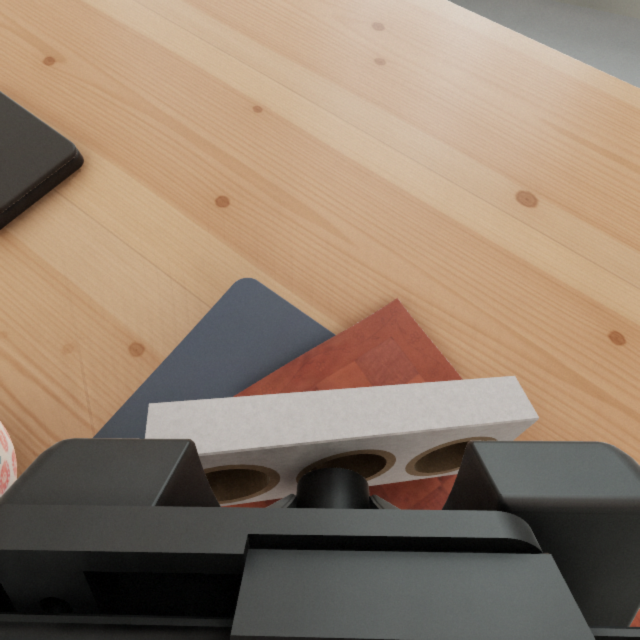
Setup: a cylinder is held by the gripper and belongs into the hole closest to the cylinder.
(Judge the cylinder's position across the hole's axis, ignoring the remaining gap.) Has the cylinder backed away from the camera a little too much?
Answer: No
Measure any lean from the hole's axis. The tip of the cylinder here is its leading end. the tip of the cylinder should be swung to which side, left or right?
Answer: left
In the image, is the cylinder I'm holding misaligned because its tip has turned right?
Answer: Yes
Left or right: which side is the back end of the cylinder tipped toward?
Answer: Left
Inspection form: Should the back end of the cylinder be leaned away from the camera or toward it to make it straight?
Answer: The back end should be leaned 13° away from the camera.
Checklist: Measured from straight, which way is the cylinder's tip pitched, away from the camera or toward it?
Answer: The tip is pitched 13° away from the camera.
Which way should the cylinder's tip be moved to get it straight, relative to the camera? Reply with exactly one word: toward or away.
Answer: toward
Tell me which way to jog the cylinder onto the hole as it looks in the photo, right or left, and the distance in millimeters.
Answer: Right, 6.8 millimeters
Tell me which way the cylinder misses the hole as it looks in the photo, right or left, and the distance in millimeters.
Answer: Left, 6.8 millimeters
